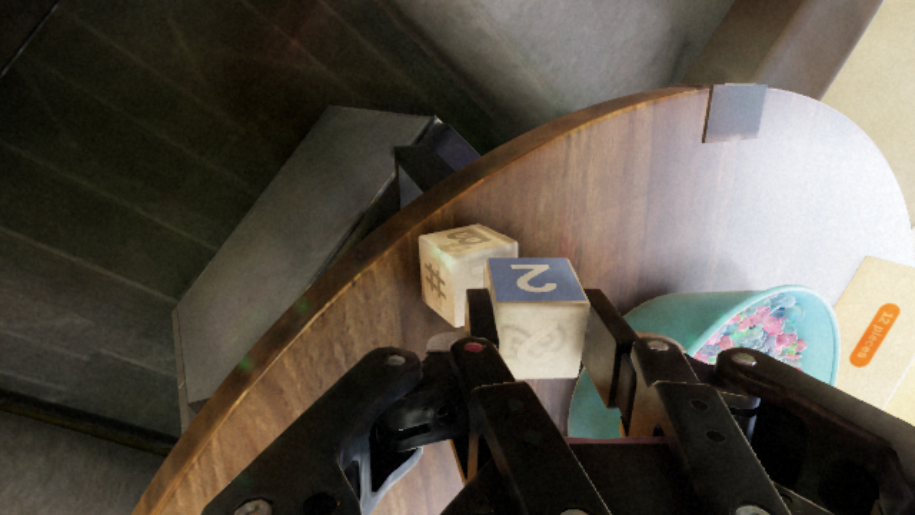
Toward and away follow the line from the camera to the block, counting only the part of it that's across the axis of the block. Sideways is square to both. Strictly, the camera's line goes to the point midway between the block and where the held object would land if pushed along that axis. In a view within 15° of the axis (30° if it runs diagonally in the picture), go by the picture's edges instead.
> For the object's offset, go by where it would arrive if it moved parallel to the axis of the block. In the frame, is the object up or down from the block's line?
It's up from the line in the frame.

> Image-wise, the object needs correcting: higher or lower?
Lower

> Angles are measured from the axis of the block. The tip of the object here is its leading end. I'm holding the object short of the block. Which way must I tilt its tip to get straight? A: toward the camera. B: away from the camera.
A

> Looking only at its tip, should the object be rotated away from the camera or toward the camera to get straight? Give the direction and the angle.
Toward the camera, 16.8°

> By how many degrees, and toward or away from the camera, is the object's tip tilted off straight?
16.8 degrees, away from the camera.

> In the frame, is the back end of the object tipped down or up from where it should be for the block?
down

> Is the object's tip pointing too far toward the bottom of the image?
No

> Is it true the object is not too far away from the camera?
No

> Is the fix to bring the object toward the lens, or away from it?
Toward the lens, 3.4 mm.

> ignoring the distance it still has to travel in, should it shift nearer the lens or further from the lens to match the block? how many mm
nearer the lens, 3.4 mm
